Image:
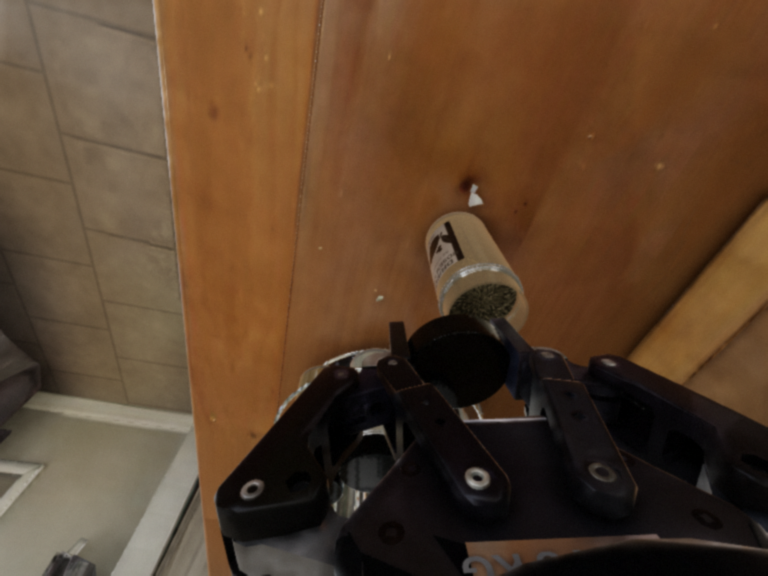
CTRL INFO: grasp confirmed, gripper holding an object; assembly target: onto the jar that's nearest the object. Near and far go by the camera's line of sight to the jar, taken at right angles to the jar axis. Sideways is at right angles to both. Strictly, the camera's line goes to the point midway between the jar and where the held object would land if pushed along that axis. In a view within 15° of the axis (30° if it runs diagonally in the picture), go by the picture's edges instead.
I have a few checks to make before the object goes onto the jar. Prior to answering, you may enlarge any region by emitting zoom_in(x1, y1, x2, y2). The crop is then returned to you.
zoom_in(350, 200, 610, 460)
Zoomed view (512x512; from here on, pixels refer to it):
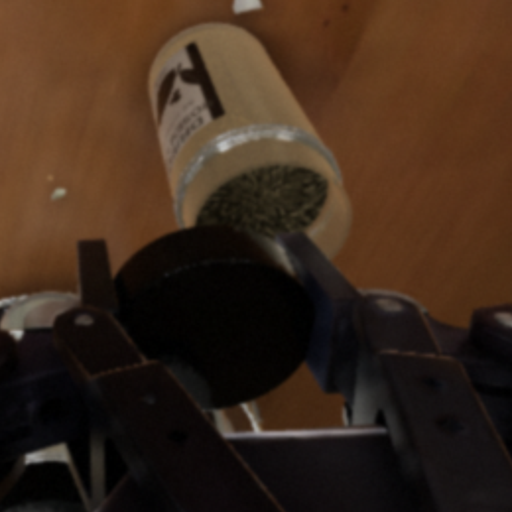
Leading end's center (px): (201, 303)
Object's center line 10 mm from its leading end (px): (211, 334)
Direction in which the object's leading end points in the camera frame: [-0.05, -0.51, 0.86]
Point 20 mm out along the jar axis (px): (292, 284)
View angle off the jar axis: 40°
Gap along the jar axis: 17.3 mm
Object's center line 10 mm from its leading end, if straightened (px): (209, 335)
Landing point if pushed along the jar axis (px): (190, 255)

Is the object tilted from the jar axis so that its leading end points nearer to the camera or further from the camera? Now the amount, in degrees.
0°

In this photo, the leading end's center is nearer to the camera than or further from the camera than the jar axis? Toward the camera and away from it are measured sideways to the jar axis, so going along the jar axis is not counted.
Further

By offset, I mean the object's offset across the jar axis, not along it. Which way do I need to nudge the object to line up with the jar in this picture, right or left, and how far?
Right, 20.3 mm
